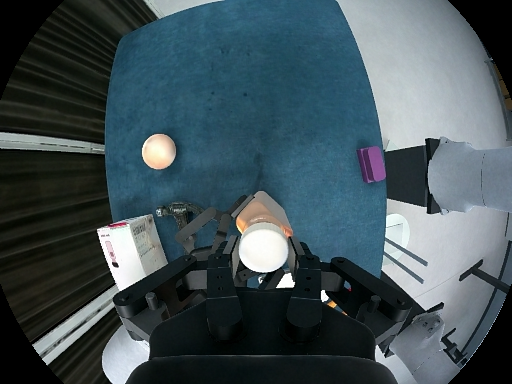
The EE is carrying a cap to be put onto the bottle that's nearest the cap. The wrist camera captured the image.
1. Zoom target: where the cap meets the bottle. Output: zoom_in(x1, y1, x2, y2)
zoom_in(210, 180, 310, 280)
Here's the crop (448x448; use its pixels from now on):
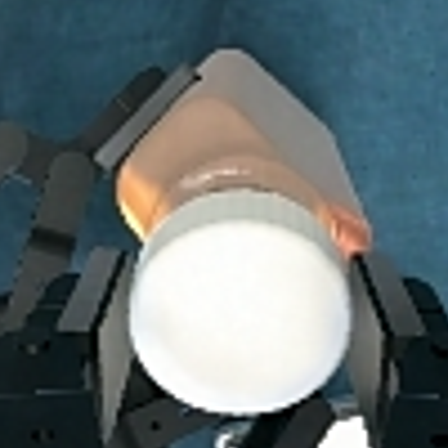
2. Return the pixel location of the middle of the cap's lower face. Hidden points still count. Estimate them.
(241, 286)
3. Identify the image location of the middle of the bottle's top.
(240, 266)
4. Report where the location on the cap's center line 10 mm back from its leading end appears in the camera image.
(240, 312)
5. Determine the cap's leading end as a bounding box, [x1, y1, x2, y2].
[134, 188, 345, 372]
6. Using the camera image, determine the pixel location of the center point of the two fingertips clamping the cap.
(239, 311)
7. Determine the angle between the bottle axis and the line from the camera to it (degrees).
20 degrees
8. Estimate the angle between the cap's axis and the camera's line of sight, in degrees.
29 degrees
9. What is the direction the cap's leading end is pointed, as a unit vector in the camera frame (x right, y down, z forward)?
[0.04, -0.23, 0.97]
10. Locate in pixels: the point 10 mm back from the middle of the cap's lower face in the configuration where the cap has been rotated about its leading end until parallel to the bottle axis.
(239, 305)
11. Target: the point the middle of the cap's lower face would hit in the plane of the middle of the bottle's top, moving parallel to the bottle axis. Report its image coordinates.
(242, 267)
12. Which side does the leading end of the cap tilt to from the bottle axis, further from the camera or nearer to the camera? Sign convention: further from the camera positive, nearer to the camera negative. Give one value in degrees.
-8
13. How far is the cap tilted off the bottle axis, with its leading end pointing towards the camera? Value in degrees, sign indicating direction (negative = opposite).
8
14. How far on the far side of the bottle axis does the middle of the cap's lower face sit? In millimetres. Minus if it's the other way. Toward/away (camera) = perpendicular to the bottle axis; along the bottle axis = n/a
0
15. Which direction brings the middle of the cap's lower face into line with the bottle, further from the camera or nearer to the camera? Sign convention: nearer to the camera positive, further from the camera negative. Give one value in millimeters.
0
